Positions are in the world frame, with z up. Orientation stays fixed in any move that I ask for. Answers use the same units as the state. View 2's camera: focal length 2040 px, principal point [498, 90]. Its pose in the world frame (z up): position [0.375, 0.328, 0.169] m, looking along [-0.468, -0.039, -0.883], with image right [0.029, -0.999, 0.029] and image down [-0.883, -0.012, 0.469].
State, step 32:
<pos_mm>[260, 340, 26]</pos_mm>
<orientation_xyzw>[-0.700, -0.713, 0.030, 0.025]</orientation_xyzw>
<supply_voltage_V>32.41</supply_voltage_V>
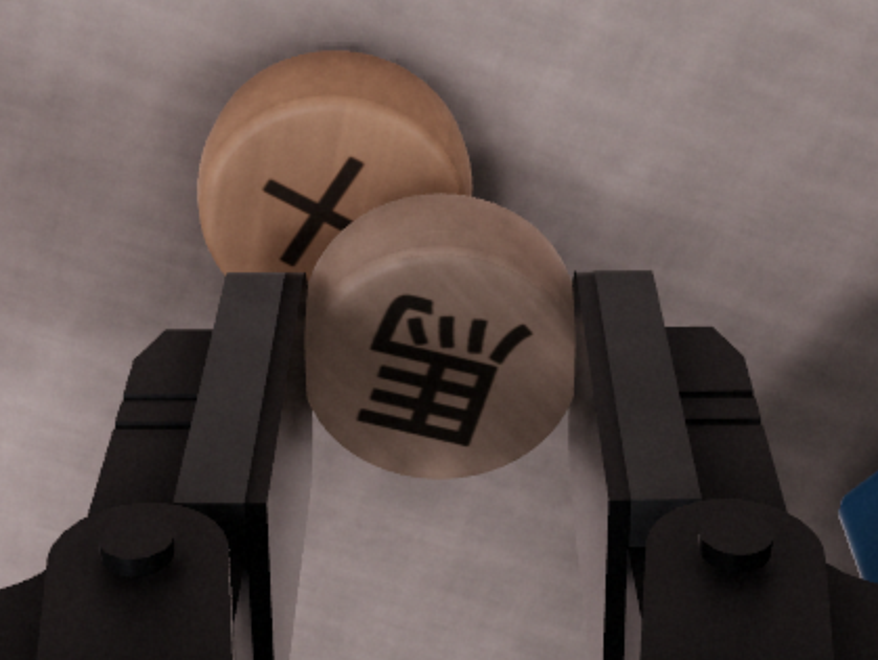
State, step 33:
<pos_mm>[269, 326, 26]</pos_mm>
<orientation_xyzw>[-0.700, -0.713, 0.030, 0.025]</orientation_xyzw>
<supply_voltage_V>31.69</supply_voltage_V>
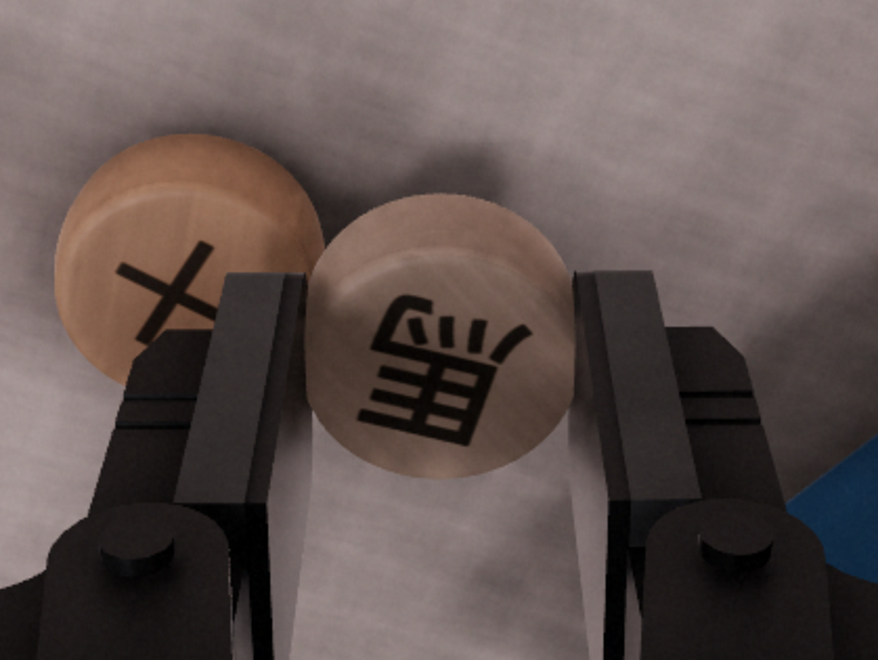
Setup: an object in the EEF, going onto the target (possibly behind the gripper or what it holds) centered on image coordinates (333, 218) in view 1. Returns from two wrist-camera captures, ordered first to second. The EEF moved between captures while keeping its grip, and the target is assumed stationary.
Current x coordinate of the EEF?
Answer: 269 mm
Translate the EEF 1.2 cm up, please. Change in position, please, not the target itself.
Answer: [0, 0, 12]
